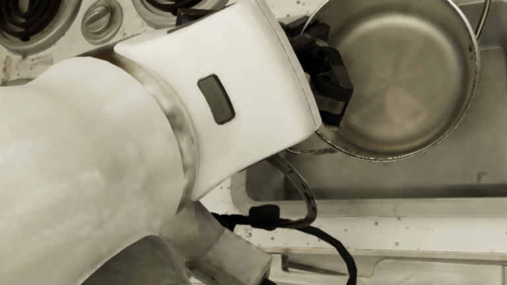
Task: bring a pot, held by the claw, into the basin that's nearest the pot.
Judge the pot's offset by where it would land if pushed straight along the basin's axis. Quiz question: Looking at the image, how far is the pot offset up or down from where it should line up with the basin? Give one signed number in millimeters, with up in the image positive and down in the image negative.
+9.3 mm
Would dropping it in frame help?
Yes
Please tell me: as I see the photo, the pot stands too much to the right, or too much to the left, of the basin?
Too much to the right
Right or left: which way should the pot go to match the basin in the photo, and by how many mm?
Left, 19.6 mm
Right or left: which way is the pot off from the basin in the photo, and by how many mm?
Right, 19.6 mm
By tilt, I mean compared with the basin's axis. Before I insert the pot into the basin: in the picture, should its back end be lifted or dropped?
Lifted
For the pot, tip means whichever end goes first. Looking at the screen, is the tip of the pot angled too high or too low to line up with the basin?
Too high
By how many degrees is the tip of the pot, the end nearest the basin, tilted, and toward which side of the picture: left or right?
5.2° to the left
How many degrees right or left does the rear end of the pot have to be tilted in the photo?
5.2° left.
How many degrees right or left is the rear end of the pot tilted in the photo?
5.2° right.
